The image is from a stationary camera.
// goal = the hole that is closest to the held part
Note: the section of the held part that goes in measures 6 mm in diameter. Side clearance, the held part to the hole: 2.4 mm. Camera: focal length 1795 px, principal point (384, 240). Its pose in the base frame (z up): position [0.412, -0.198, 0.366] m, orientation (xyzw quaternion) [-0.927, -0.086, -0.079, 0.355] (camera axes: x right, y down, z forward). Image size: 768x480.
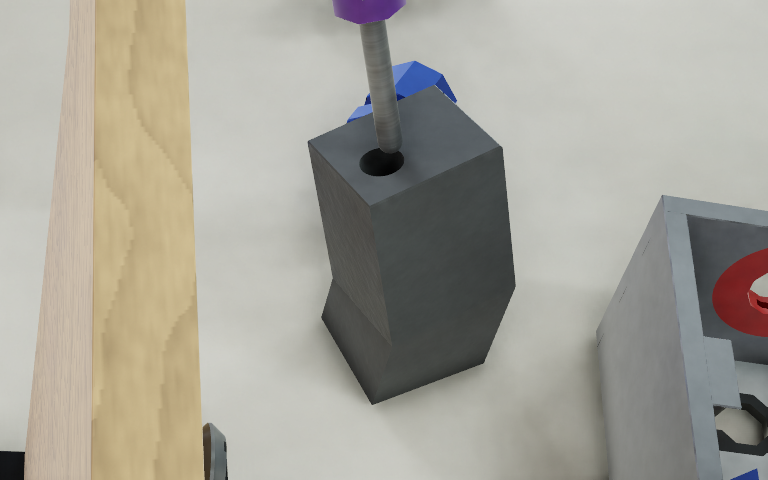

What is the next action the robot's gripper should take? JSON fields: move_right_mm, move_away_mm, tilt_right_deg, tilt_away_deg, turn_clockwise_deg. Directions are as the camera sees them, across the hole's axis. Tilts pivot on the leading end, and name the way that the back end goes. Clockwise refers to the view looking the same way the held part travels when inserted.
{"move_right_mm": -2.7, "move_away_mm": -2.4, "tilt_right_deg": 0, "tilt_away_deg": 0, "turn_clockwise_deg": 0}

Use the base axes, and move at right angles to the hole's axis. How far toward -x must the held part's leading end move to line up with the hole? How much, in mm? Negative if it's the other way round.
+2.1

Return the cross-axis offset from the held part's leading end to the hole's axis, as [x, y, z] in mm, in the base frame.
[-2.1, -2.9, -0.5]

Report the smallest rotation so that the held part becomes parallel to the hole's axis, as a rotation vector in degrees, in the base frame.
[0, 0, 0]

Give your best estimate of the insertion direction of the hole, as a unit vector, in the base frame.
[0.33, -0.09, -0.94]

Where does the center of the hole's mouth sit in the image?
(381, 161)

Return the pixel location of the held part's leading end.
(391, 150)

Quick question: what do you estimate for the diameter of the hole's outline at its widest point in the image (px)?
46

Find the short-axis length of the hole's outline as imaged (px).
28

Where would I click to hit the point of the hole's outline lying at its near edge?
(383, 176)

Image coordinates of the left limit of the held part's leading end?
(380, 152)

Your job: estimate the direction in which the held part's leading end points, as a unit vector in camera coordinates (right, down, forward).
[0.12, 0.75, 0.65]

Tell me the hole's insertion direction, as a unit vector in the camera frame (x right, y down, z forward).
[0.12, 0.74, 0.66]

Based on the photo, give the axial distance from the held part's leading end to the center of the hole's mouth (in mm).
1.0

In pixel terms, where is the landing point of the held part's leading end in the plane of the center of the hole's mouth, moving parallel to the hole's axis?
(392, 153)

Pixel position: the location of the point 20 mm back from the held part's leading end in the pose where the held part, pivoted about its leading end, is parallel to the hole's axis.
(381, 82)
